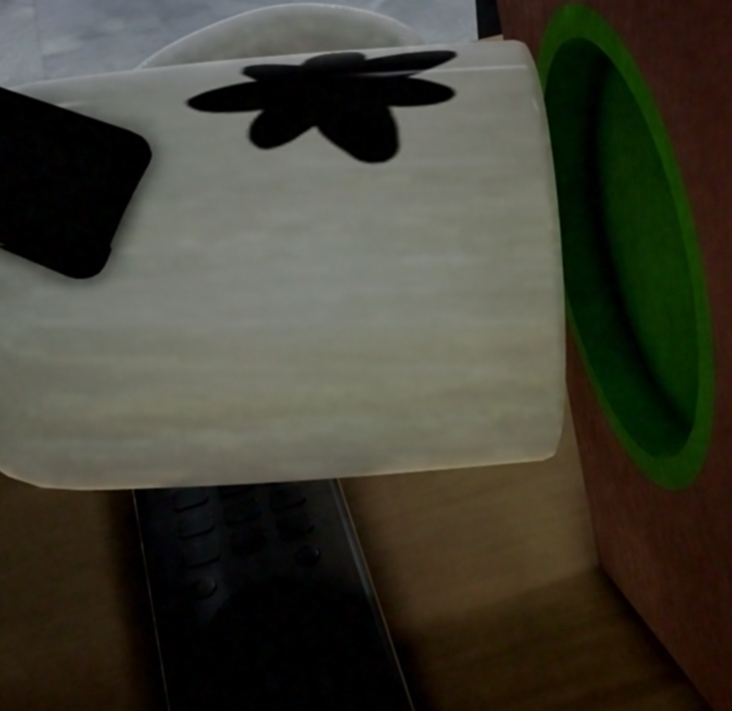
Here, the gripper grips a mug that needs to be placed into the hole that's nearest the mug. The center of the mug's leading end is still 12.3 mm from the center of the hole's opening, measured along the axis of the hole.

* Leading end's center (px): (536, 252)
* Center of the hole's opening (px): (609, 253)
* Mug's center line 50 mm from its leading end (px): (244, 275)
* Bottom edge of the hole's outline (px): (656, 458)
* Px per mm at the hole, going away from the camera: 1.7
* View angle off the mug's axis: 83.8 degrees
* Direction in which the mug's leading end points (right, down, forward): [1.00, -0.08, 0.04]
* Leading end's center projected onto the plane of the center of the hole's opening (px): (603, 236)
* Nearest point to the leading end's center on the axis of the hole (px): (541, 269)

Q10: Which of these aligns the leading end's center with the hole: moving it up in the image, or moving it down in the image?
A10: Down

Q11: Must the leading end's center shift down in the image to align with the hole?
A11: Yes

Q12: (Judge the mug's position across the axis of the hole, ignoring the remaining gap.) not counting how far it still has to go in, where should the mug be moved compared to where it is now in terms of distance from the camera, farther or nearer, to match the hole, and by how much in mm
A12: nearer, 1 mm

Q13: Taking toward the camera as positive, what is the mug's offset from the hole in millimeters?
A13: -1 mm

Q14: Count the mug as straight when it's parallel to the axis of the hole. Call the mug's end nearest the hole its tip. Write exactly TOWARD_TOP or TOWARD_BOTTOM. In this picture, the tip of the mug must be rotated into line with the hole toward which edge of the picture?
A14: TOWARD_TOP

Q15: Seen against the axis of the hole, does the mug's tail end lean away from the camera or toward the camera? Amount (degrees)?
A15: Away, 6.6 degrees

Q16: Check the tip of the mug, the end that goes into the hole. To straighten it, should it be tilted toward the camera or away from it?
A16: Away from it
